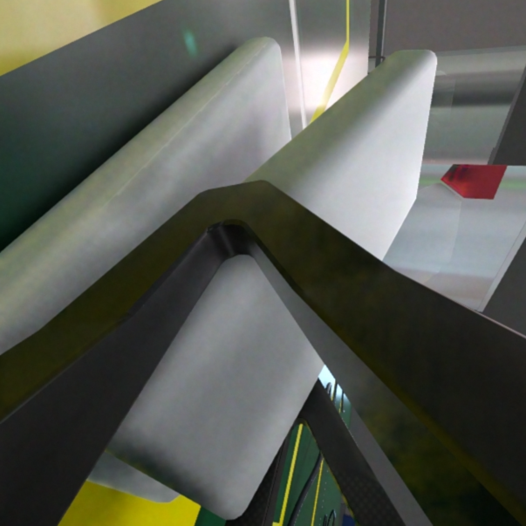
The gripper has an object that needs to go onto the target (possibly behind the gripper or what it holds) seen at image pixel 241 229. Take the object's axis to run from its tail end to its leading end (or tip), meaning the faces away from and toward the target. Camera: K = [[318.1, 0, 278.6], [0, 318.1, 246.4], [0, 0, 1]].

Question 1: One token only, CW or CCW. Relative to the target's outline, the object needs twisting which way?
CCW

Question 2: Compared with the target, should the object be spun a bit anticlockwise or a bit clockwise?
anticlockwise

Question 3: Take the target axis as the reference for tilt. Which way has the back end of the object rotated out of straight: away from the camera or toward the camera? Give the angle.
Toward the camera, 14°

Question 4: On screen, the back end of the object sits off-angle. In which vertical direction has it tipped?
Down

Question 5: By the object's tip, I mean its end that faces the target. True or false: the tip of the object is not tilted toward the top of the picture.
False

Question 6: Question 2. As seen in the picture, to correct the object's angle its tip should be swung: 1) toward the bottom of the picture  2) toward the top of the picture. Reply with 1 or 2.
1

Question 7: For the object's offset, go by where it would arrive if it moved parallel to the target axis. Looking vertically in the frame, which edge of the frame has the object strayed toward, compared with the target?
The top edge

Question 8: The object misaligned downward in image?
No

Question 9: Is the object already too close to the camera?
No
